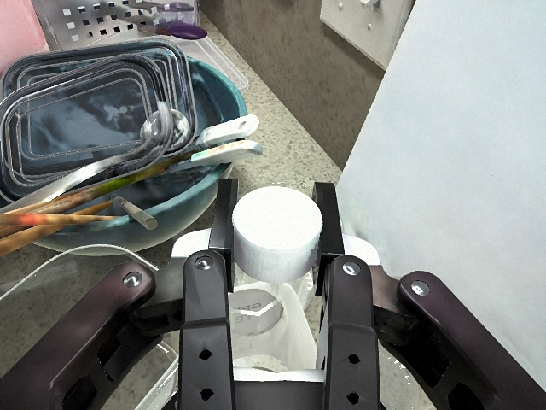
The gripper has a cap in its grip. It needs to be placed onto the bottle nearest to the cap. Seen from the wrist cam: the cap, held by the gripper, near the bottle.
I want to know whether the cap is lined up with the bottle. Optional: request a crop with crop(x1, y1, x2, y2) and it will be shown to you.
crop(170, 160, 360, 350)
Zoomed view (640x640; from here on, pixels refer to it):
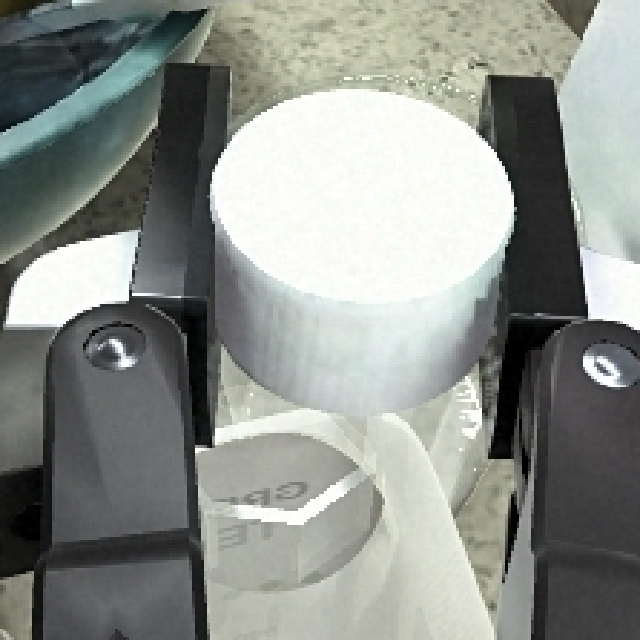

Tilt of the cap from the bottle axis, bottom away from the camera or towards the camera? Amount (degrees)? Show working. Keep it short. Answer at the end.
Bottom at (352, 298)
10 mm back along its center line: (359, 234)
If it were straight, that would be at (357, 240)
The difference has a component of 6.8 px away from the camera
At about 7.83 px/mm, that's 6.8 / 7.83 = 0.9 mm
Its rear end leans asin(0.9 / 10) = 5° that way, so its bottom points towards the camera
Answer: towards, 5°

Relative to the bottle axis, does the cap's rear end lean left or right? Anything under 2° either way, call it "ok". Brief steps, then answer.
Bottom at (352, 298)
10 mm back along its center line: (359, 234)
If it were straight, that would be at (357, 240)
The difference has a component of 1.6 px right
At about 9.9 px/mm, that's 1.6 / 9.9 = 0.2 mm
Its rear end leans asin(0.2 / 10) = 1° that way, so its bottom points left
Answer: ok

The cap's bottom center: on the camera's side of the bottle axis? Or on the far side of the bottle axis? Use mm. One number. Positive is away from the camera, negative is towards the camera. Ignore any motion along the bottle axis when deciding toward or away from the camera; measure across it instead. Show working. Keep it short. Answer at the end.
Bottom at (352, 298), bottle at (269, 417)
Gap along the axis ≈ 6.9 mm
Pushed straight on, it lands at (349, 335)
Its miss has a component of 85.2 px away from the camera
Scale that way ≈ 7.99 px/mm
Offset = 85.2 / 7.99 = 10.7 mm
Answer: 10.7

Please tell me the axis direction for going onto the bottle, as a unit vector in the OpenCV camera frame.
[-0.04, 0.66, 0.75]

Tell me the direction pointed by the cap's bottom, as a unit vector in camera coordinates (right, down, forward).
[-0.06, 0.72, 0.69]

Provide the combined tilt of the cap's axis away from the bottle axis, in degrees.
5°
